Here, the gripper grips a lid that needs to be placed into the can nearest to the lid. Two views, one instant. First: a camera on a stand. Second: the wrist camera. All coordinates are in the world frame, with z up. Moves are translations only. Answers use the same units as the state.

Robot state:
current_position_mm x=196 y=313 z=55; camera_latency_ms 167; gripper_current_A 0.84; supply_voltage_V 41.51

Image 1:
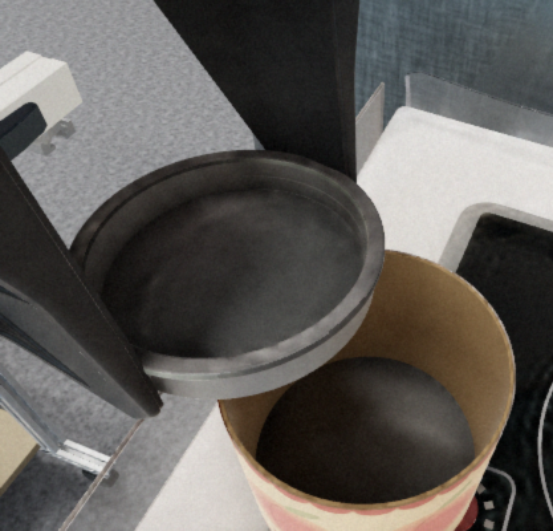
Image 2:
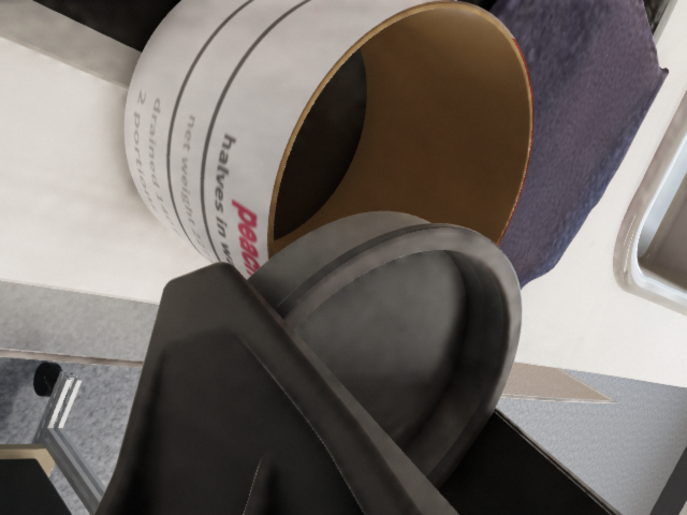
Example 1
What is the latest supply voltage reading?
41.51 V
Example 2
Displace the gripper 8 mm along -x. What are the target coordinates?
x=188 y=313 z=55
